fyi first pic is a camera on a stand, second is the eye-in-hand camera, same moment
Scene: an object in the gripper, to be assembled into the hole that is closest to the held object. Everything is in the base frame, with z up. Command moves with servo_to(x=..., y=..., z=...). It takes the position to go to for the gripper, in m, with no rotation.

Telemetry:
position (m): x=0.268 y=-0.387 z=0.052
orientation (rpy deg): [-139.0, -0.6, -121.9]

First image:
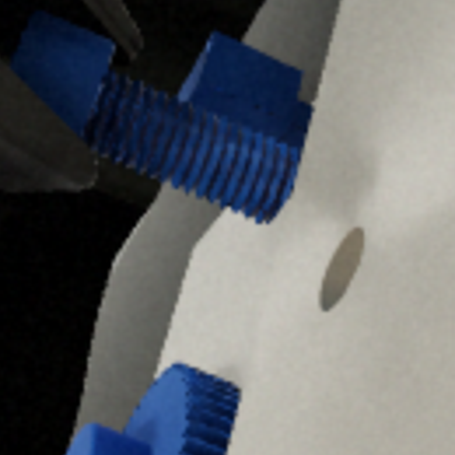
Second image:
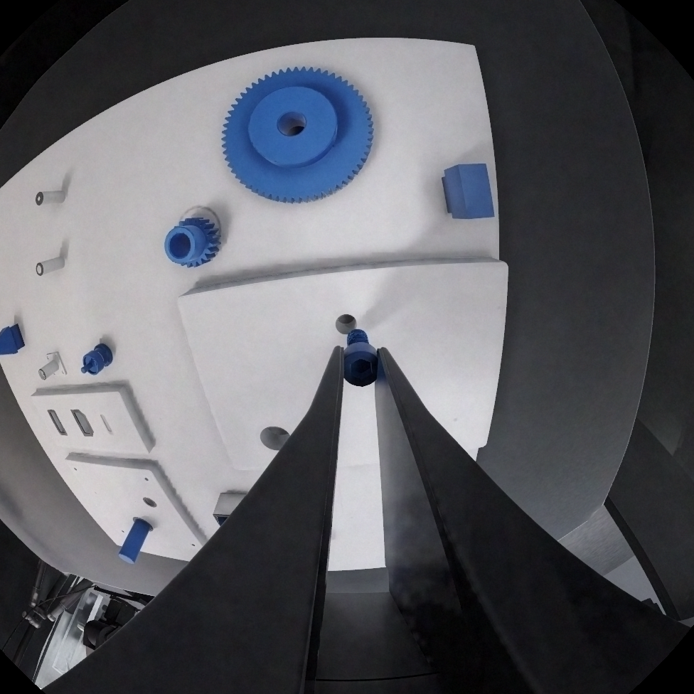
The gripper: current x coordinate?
0.268
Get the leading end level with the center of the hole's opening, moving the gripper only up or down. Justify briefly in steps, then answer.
Now at x=0.268 y=-0.387 z=0.052
Move by x=0.000 y=0.000 z=-0.009
x: 0.268 + 0.000 = 0.268
y: -0.387 + 0.000 = -0.387
z: 0.052 - 0.009 = 0.043
So: servo_to(x=0.268, y=-0.387, z=0.043)
